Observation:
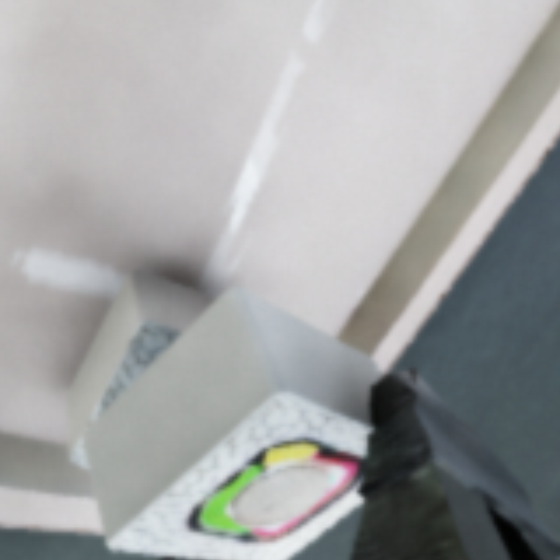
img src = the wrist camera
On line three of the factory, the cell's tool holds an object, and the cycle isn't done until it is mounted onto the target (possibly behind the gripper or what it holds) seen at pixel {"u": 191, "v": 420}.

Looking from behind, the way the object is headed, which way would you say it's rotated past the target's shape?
Clockwise.
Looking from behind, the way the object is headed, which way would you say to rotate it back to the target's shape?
Counterclockwise.
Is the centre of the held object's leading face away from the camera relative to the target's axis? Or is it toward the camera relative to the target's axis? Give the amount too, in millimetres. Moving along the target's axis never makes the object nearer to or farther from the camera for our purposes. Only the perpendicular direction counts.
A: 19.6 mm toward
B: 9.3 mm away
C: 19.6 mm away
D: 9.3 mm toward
A
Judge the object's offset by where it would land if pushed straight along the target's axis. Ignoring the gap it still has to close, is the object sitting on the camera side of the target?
Yes
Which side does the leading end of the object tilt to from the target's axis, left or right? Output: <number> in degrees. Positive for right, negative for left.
-2.9
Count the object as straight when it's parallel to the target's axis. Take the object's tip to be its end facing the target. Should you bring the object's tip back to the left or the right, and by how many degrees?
The right, 2.9°
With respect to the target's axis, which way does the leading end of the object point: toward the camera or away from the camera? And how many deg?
toward, 14.1°
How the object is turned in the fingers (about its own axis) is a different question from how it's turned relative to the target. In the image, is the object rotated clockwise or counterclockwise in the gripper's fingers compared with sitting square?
clockwise
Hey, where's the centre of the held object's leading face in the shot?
(237, 394)
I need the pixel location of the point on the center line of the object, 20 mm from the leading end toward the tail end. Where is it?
(276, 491)
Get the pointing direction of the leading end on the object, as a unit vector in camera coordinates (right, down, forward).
[-0.39, -0.75, 0.53]
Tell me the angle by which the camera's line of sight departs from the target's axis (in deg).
40.3°
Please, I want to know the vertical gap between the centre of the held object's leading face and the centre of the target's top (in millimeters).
19.9 mm
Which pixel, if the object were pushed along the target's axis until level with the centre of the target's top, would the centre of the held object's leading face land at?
(215, 330)
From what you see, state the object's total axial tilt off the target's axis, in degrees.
14.4°
